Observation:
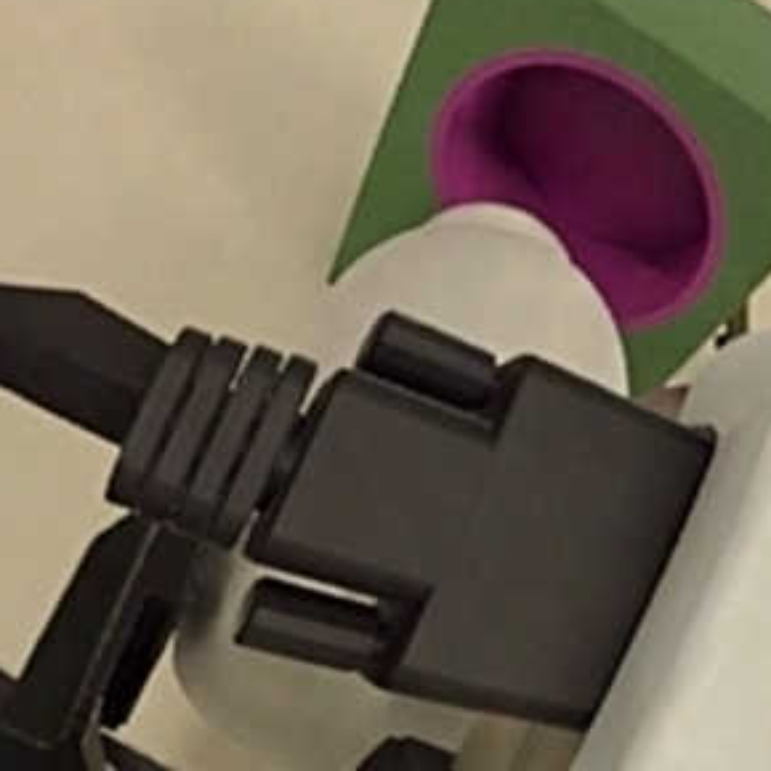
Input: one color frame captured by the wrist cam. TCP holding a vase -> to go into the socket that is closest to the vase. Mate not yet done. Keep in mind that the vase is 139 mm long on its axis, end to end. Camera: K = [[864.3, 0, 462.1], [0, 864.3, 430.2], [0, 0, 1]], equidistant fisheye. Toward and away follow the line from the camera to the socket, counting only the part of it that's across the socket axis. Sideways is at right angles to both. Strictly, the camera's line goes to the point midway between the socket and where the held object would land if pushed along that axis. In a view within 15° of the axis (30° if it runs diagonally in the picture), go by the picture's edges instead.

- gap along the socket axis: 9.1 mm
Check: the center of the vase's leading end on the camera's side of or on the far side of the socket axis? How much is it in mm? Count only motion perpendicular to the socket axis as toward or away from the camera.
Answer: far side, 31.0 mm
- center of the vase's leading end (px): [488, 273]
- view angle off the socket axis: 37.9°
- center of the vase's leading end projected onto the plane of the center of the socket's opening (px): [503, 256]
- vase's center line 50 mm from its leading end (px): [460, 392]
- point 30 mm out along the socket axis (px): [518, 258]
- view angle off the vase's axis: 35.4°
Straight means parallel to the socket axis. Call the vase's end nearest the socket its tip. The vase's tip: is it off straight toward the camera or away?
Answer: Away, by 12.7°.
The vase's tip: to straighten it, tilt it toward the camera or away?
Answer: Toward, by 12.7°.
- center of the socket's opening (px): [569, 200]
